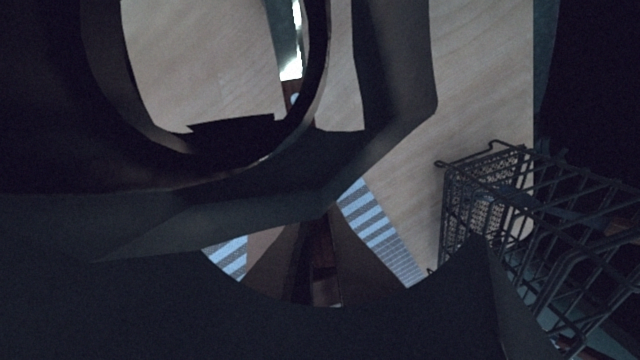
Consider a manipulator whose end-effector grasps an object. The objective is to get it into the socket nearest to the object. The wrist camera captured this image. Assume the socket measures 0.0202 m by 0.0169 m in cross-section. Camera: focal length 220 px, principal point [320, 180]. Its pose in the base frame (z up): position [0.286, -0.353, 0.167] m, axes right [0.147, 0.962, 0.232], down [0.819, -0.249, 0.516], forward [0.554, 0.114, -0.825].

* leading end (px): [326, 262]
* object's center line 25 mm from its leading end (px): [320, 225]
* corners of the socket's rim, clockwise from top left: [304, 258], [335, 249], [343, 271], [309, 282]
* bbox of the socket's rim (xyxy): [304, 249, 343, 282]
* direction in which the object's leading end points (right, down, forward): [0.15, 0.93, 0.32]
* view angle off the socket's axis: 36°
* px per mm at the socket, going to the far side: 1.4
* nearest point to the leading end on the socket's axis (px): [322, 259]
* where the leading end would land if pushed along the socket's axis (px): [327, 267]
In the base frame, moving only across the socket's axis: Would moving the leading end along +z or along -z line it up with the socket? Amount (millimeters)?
2.5 mm -z
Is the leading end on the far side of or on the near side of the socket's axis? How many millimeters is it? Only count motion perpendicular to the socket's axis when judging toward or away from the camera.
2.3 mm to the near side
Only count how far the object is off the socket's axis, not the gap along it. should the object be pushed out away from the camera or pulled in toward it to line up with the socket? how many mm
pushed out away from the camera, 2.3 mm
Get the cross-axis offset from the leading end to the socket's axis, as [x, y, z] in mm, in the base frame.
[0.0, -2.0, -2.5]
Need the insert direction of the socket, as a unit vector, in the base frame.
[1.00, 0.00, 0.00]
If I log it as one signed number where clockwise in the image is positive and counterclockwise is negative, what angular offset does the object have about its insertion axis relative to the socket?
12°
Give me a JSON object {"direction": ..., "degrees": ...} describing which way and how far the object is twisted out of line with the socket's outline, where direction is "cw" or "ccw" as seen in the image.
{"direction": "cw", "degrees": 12}
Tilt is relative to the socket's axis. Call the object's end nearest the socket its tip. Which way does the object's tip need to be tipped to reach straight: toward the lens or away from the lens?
Away from the lens, by 15°.
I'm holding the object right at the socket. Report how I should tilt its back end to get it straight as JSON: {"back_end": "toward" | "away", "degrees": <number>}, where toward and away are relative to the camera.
{"back_end": "toward", "degrees": 15}
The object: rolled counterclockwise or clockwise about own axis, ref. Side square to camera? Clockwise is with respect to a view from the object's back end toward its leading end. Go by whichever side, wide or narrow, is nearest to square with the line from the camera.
clockwise
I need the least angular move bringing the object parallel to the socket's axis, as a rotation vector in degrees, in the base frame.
[0, 14, 3]
